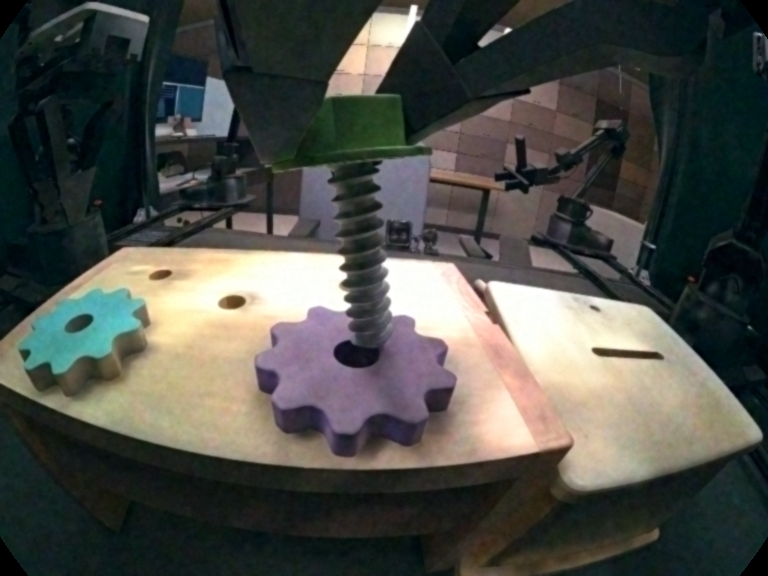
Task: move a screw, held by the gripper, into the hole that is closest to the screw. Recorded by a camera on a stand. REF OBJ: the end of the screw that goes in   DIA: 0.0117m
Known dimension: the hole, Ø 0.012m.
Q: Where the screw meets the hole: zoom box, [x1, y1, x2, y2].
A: [280, 170, 530, 420]
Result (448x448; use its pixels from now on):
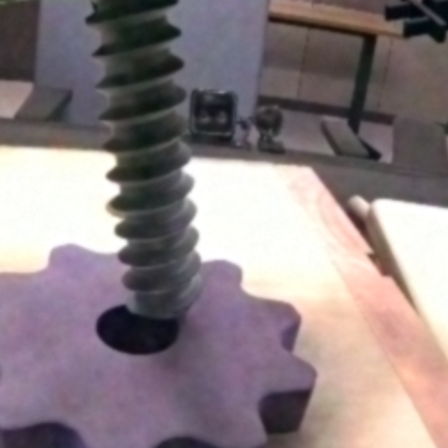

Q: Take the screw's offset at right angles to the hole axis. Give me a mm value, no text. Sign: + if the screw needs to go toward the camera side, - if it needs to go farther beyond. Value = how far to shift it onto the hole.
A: 3.6

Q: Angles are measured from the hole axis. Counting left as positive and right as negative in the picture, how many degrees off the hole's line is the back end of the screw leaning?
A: 11°

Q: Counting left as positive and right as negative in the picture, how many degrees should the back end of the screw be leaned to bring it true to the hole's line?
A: -11°

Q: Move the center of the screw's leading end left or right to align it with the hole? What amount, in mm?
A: left, 3.3 mm

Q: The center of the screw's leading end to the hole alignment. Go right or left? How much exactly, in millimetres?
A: left, 3.3 mm

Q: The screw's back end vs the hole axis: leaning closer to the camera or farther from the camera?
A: farther

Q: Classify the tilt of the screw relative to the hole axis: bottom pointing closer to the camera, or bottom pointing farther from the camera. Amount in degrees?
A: closer, 3°

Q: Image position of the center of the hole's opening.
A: (137, 327)

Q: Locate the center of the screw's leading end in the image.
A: (161, 305)

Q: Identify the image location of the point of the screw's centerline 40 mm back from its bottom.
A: (129, 30)

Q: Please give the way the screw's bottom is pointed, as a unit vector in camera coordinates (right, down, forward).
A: [0.08, 0.92, 0.39]

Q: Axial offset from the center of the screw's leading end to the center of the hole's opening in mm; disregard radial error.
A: 1.8 mm

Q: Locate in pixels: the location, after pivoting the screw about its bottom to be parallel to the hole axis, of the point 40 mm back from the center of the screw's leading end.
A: (190, 31)

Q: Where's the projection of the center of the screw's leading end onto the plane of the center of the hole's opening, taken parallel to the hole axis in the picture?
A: (160, 314)
